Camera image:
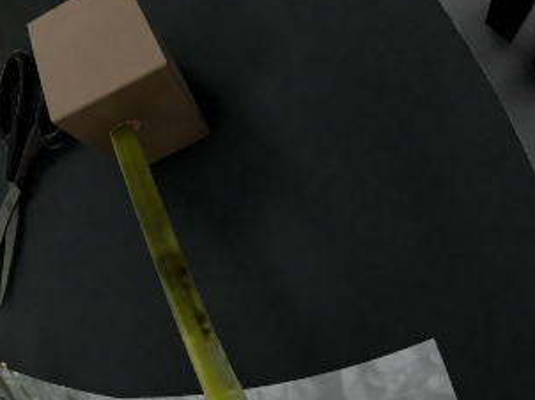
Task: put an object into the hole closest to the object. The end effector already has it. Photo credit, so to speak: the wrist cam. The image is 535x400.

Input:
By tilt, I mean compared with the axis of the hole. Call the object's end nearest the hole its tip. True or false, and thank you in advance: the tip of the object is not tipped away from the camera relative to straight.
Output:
False

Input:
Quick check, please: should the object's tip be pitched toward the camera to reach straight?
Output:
Yes

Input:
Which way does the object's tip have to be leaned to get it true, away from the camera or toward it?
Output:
Toward

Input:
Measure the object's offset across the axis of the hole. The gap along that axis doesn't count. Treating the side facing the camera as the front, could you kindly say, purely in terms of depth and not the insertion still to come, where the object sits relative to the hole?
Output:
In front of it

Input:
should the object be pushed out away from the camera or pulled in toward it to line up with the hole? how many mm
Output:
pushed out away from the camera, 8.5 mm

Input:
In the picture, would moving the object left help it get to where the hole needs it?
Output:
No
